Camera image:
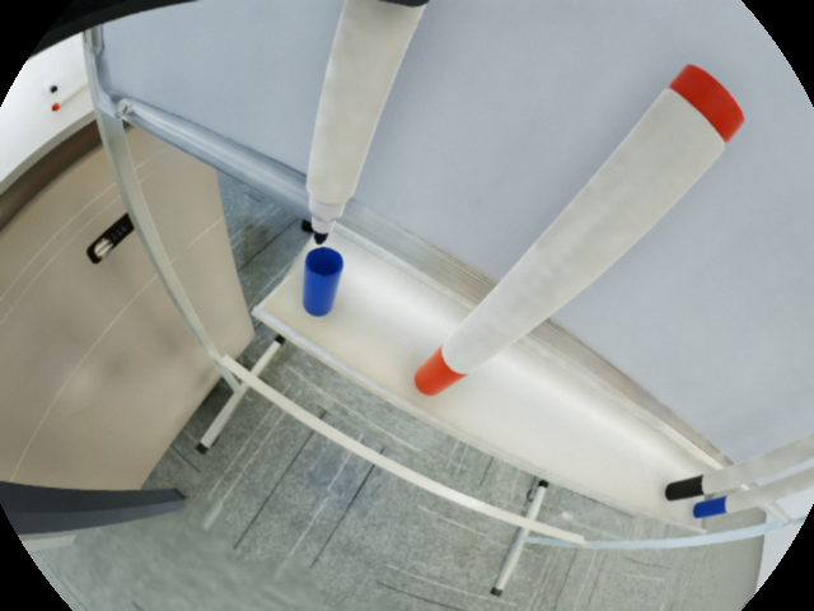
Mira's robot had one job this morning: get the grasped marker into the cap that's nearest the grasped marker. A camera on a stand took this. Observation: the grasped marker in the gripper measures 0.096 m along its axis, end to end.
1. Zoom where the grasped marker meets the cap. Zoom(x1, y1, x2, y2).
zoom(220, 160, 390, 330)
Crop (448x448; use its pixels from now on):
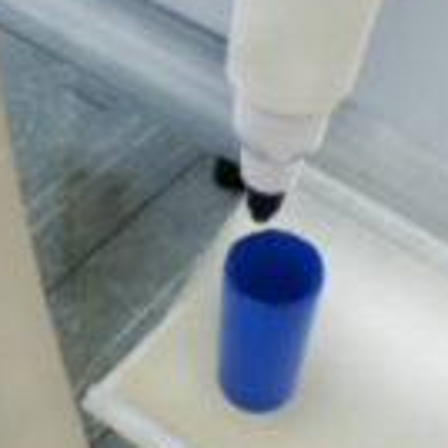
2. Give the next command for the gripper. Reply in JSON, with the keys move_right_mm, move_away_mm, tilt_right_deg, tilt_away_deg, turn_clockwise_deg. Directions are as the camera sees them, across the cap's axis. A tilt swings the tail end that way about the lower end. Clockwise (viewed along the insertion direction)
{"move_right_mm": 2.0, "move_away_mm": -4.4, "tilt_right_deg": -2, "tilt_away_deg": 3, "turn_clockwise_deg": 0}
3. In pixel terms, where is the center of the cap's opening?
(273,267)
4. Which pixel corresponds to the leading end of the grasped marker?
(260,219)
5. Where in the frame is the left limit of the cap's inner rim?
(230,262)
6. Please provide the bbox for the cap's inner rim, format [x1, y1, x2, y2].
[230, 233, 317, 304]
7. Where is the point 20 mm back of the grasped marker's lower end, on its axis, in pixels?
(289,74)
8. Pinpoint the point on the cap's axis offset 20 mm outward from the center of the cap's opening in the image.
(296,121)
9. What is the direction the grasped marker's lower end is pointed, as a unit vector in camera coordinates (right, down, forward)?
[-0.34, 0.45, 0.83]
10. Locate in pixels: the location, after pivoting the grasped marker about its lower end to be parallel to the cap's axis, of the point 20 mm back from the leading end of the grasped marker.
(281,66)
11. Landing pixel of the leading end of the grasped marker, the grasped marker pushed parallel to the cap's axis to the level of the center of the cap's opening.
(258,232)
